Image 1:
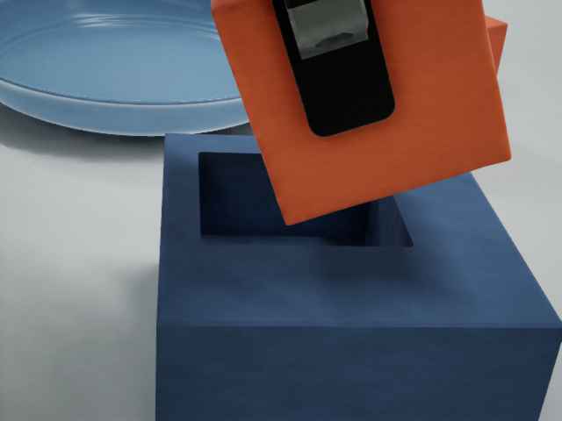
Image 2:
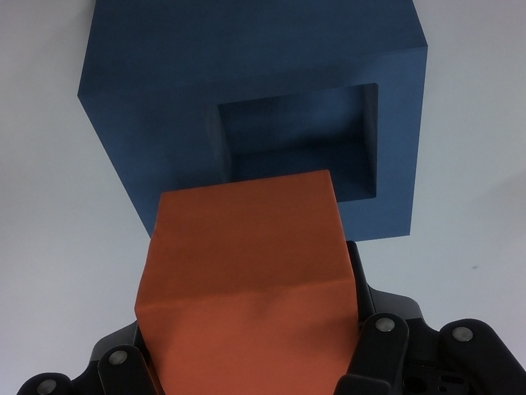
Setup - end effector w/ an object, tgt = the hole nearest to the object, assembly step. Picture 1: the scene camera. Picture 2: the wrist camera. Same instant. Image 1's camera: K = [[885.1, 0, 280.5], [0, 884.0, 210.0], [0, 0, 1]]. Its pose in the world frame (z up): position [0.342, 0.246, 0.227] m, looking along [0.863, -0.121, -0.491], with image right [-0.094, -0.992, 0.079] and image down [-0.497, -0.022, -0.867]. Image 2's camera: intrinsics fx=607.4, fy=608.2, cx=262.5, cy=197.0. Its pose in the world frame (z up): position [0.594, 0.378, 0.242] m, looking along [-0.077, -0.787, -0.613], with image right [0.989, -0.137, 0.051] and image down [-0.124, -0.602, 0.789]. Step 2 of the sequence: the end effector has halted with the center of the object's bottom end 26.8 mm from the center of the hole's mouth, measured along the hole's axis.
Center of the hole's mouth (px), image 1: [298, 195]
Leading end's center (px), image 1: [378, 148]
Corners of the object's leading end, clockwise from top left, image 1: [269, 137], [455, 82], [514, 161], [286, 227]
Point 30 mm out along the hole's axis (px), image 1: [306, 110]
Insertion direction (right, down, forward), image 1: [-0.08, 0.87, 0.49]
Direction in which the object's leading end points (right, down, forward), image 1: [0.27, 0.83, 0.48]
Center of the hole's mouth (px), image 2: [296, 156]
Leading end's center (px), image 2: [257, 250]
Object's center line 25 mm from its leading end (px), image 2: [258, 294]
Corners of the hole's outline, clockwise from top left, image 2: [199, 106], [378, 82], [376, 197], [232, 215]
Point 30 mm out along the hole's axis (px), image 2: [304, 221]
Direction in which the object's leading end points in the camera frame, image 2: [-0.03, -0.53, 0.85]
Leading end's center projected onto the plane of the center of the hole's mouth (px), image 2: [254, 194]
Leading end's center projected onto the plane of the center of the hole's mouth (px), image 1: [367, 226]
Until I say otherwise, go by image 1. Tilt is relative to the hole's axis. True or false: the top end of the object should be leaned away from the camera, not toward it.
True
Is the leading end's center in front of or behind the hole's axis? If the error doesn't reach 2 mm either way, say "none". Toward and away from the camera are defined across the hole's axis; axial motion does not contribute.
In front
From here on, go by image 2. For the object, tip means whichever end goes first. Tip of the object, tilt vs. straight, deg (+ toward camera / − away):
-20°
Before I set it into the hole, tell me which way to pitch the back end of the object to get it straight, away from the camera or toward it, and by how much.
Away from the camera by 20°
